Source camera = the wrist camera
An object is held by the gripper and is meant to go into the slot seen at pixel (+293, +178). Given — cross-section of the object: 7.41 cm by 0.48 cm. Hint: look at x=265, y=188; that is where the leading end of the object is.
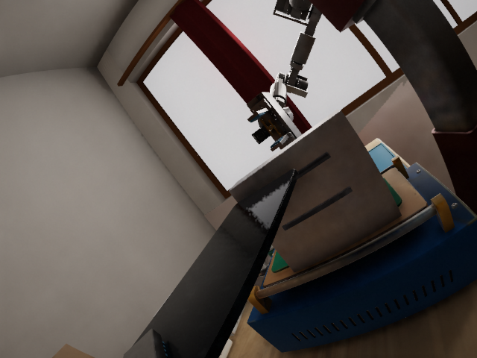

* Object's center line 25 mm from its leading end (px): x=255, y=204
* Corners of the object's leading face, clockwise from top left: x=237, y=202, x=294, y=167, x=297, y=172, x=240, y=205
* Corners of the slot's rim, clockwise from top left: x=258, y=196, x=326, y=151, x=330, y=157, x=262, y=201
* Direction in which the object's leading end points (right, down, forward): [0.38, -0.48, 0.79]
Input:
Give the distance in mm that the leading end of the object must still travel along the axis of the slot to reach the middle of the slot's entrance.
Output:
Can't tell exactly at this size: probably 0 to 20 mm. A closer look would help.
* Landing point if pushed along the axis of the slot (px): x=266, y=185
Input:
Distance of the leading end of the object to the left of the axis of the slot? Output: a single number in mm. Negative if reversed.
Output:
+19.6
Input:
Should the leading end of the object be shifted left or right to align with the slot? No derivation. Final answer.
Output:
Right
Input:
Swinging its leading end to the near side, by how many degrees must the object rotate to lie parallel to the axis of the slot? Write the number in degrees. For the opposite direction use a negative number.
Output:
-12
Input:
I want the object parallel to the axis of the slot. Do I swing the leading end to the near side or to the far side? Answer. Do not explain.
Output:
Far side
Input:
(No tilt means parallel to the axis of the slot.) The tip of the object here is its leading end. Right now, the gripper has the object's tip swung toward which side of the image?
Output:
Right
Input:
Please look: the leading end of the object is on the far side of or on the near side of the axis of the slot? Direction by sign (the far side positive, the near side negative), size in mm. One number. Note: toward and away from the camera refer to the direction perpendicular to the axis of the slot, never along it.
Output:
+16.1
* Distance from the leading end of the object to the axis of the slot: 25.4 mm
